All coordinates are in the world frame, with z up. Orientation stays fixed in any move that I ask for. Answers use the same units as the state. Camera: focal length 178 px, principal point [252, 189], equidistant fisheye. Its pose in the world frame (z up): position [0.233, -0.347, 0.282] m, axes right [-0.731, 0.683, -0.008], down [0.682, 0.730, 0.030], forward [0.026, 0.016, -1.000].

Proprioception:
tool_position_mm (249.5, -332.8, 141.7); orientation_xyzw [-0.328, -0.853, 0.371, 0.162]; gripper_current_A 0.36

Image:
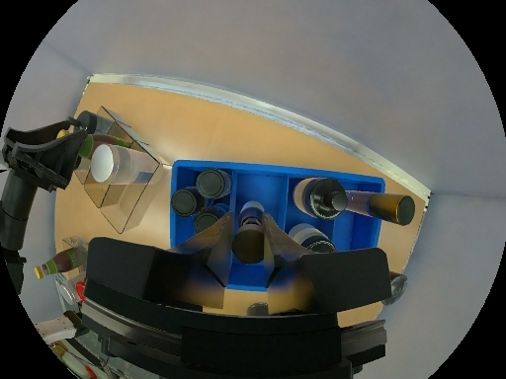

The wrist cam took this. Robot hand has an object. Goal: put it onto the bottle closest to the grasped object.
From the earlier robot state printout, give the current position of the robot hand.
(249.5, -332.8, 141.7)
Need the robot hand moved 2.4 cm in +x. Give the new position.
(273.5, -332.8, 141.7)
